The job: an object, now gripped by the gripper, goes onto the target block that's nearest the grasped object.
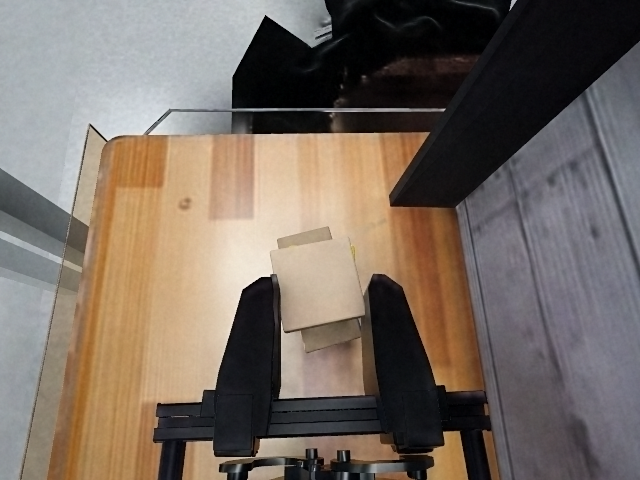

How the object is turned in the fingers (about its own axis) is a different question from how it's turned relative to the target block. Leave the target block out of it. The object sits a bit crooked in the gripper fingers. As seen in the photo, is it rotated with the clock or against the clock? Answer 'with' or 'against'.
against

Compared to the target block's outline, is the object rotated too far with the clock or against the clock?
against

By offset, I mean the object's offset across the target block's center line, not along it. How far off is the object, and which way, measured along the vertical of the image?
8 mm toward the bottom

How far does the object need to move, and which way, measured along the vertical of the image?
8 mm toward the top

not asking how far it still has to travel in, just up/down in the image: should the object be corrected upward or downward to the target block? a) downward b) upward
b

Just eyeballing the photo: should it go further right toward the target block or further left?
It should go further right.

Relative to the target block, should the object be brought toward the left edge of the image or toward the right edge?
It should be brought toward the right edge.
